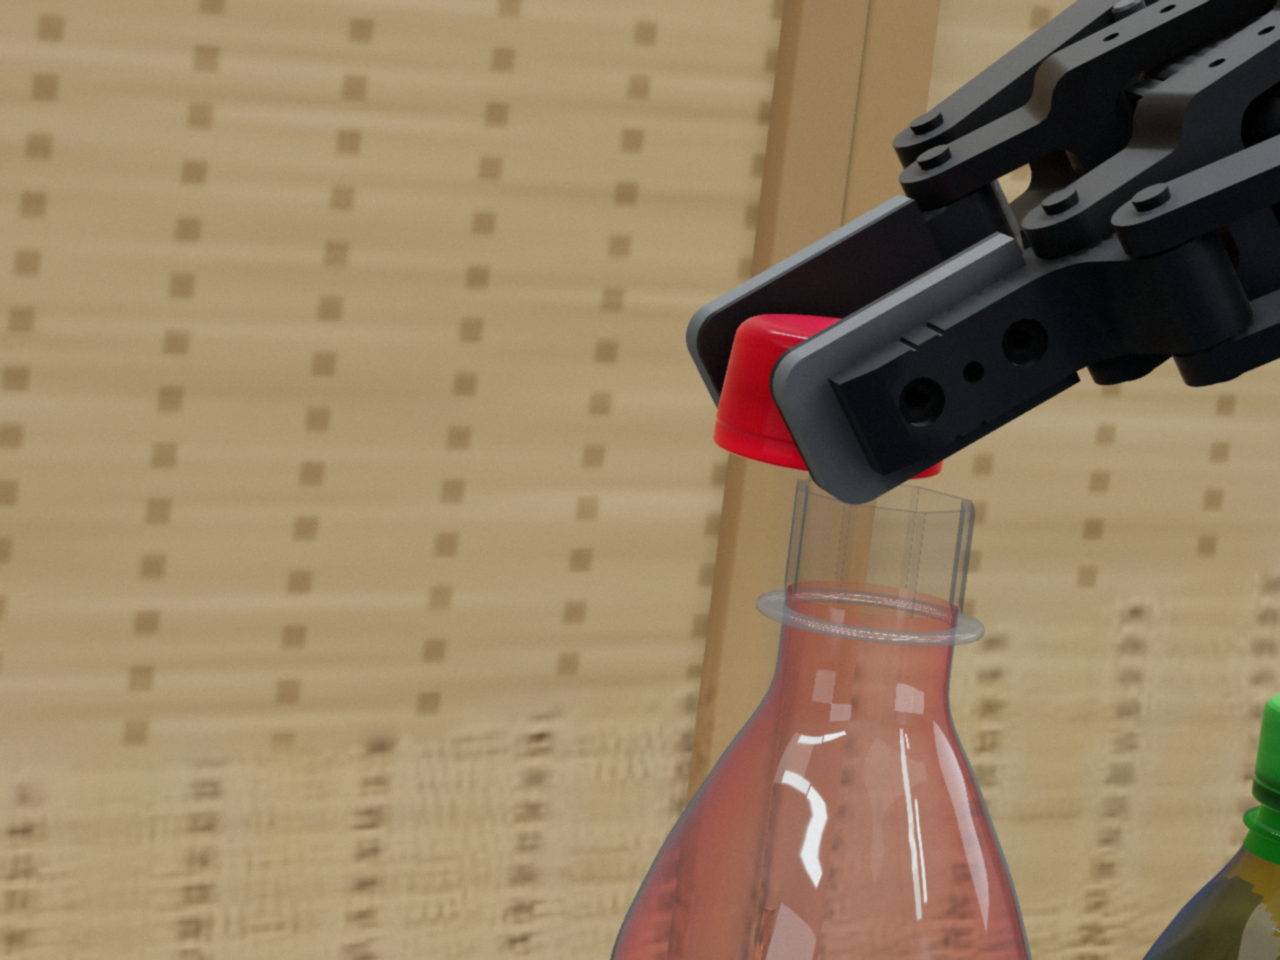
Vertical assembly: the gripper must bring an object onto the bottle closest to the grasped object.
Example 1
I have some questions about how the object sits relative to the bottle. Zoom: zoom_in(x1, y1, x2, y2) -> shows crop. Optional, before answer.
zoom_in(570, 260, 1100, 790)
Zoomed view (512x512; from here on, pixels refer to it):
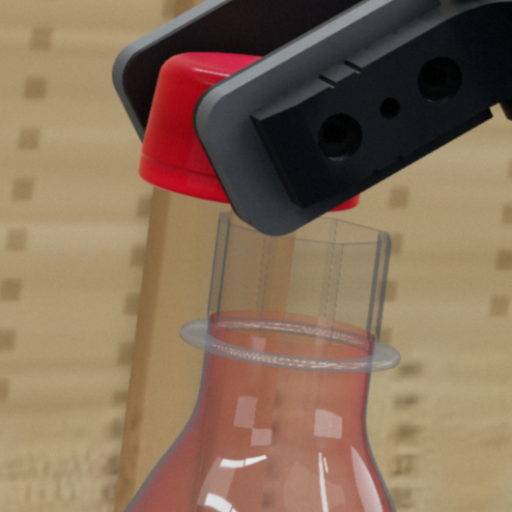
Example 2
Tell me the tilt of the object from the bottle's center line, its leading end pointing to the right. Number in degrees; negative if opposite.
-1
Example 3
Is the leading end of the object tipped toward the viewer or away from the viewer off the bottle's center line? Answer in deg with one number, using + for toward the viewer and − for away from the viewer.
-1
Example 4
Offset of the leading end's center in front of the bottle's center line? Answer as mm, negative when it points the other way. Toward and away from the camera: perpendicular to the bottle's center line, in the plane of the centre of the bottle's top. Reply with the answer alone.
2.8
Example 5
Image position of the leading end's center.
(248, 190)
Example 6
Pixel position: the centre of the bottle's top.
(304, 227)
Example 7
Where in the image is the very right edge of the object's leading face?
(358, 205)
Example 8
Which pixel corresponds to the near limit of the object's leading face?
(245, 207)
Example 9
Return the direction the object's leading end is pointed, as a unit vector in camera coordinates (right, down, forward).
[-0.13, 0.98, 0.16]
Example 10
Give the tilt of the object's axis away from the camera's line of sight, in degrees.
81 degrees
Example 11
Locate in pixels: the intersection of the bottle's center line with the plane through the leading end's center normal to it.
(308, 195)
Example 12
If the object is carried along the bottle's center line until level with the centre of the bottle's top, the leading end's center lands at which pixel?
(244, 223)
